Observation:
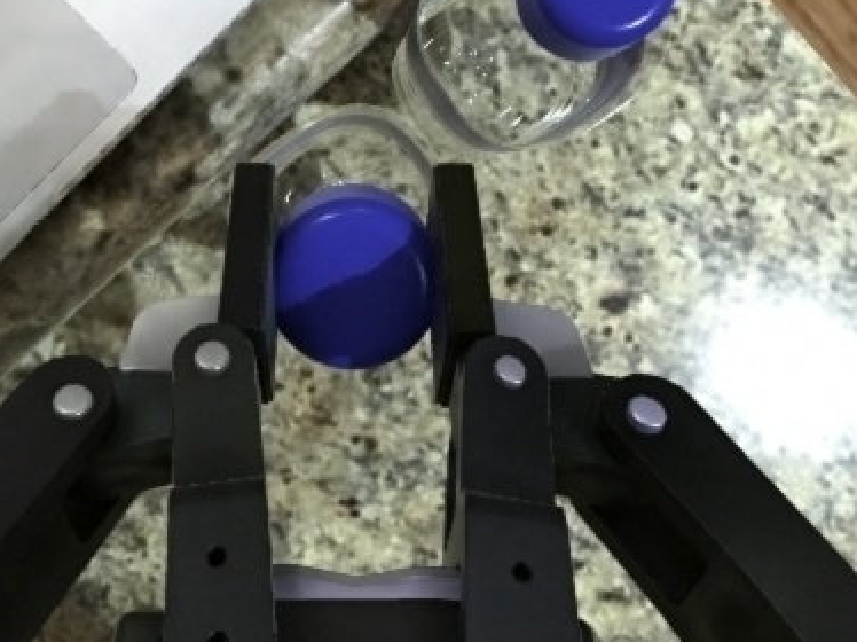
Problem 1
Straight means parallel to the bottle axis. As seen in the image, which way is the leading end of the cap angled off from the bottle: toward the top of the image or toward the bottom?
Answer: top

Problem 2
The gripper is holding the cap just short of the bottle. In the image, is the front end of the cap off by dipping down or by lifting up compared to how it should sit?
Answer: up

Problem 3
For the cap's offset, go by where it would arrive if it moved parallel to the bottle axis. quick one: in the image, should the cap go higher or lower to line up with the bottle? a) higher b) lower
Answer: a
